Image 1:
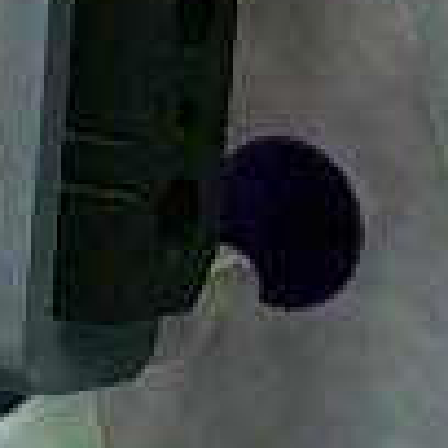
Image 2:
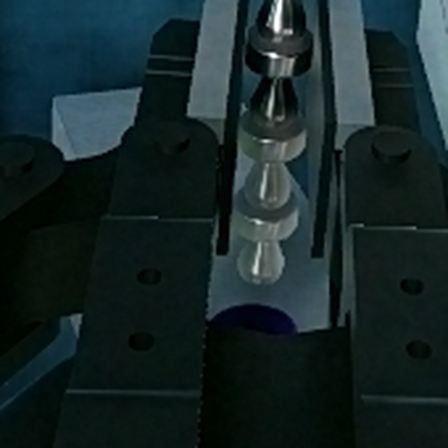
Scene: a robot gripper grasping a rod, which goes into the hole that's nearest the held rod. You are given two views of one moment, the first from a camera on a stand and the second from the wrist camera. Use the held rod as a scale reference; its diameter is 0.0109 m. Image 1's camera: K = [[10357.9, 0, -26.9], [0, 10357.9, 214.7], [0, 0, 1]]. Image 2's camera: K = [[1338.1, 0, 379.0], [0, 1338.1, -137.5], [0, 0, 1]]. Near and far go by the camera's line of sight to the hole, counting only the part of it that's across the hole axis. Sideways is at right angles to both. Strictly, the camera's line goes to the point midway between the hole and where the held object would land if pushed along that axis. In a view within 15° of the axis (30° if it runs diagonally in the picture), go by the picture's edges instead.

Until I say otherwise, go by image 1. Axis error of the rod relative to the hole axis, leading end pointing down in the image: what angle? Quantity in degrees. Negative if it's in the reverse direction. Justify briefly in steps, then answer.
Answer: Leading end at (229, 285)
10 mm back along its center line: (171, 294)
If it were straight, that would be at (171, 310)
The difference has a component of 15.3 px up in the image
At about 12.04 px/mm, that's 15.3 / 12.04 = 1.3 mm
Its rear end leans asin(1.3 / 10) = 7° that way, so its leading end points down in the image
Final answer: 7
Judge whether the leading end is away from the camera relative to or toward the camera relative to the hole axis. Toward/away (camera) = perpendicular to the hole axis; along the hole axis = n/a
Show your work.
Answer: Image 1: leading end at (229, 285), hole at (284, 223)
Image 2: leading end at (259, 274), hole at (252, 330)
Let g be the gap along the axis, d the offset away from image 1's camera, and s the offset downward in image 1
s ≈ 2.9 mm
In image 1 it looks 6.3 mm out along the axis: 0.52 g + 0.86 d = 6.3
In image 2 it looks 8.9 mm out along the axis: 0.81 g + 0.27 d + 0.51 s = 8.9
Solving: g = 8.4 mm, d = 2.2 mm
Final answer: away
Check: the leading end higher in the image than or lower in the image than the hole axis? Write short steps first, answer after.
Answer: Leading end at (229, 285), hole at (284, 223)
Gap along the axis ≈ 8.4 mm
Pushed straight in, it lands at (277, 264)
Its miss has a component of 34.8 px down in the image
Scale that way ≈ 11.84 px/mm
Offset = 34.8 / 11.84 = 2.9 mm
Final answer: lower
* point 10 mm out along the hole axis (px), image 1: (227, 247)
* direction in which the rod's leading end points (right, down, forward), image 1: [0.51, -0.07, 0.86]
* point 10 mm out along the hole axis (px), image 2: (255, 278)
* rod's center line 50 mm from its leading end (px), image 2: (281, 20)
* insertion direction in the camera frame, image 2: [-0.08, 0.96, 0.28]
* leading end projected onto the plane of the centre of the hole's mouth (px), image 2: (257, 317)
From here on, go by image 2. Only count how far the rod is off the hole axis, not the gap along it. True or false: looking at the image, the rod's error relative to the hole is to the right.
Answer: True
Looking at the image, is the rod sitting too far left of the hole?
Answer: No
